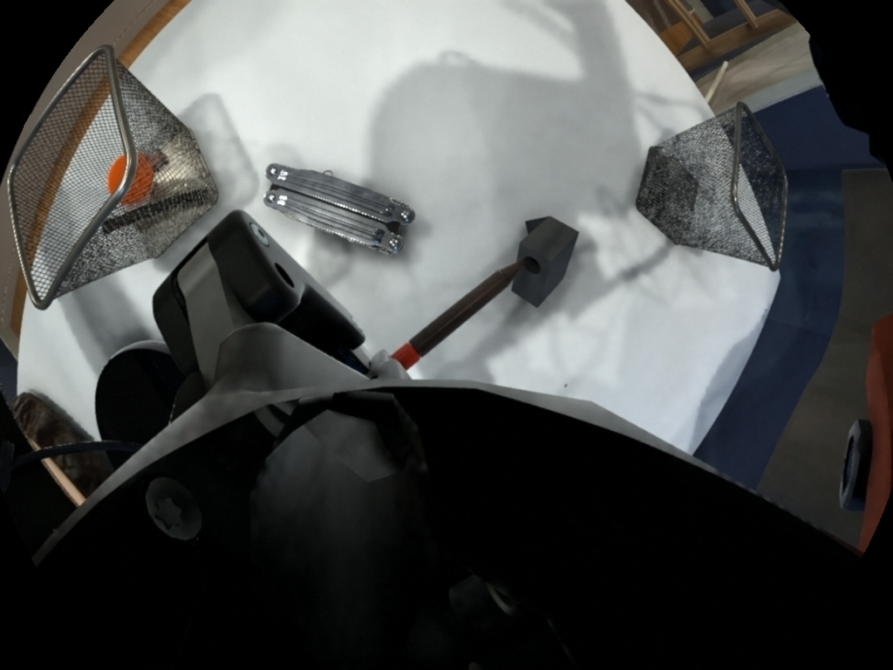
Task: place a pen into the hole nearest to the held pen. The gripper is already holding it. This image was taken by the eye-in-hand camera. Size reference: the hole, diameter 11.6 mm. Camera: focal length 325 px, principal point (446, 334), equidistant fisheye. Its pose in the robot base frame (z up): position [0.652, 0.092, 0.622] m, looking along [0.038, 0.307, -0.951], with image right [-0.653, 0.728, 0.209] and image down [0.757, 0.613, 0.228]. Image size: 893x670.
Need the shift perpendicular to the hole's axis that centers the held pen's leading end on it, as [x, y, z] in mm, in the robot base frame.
[1.8, 5.3, -1.6]
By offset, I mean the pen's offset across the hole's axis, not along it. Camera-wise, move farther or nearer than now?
Farther
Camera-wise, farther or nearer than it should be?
Nearer
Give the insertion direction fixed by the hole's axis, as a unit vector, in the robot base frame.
[-0.91, 0.21, -0.34]
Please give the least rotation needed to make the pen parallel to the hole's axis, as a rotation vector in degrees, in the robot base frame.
[-2, -9, 0]
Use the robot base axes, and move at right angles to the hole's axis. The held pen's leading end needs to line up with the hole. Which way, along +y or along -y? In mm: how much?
5.3 mm +y
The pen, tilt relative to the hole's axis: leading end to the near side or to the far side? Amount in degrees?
9 degrees to the near side
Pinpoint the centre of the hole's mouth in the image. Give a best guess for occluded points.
(531, 265)
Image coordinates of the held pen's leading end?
(523, 261)
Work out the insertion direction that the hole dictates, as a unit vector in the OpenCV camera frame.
[0.68, -0.64, 0.36]
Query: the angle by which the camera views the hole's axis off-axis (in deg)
50
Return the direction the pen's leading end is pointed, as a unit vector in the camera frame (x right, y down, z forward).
[0.75, -0.62, 0.21]
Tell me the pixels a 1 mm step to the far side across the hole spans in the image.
1.2
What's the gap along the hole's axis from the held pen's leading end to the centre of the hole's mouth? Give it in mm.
5.0 mm
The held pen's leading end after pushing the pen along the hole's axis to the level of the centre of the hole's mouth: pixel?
(528, 256)
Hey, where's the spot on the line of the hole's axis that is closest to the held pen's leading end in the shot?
(526, 270)
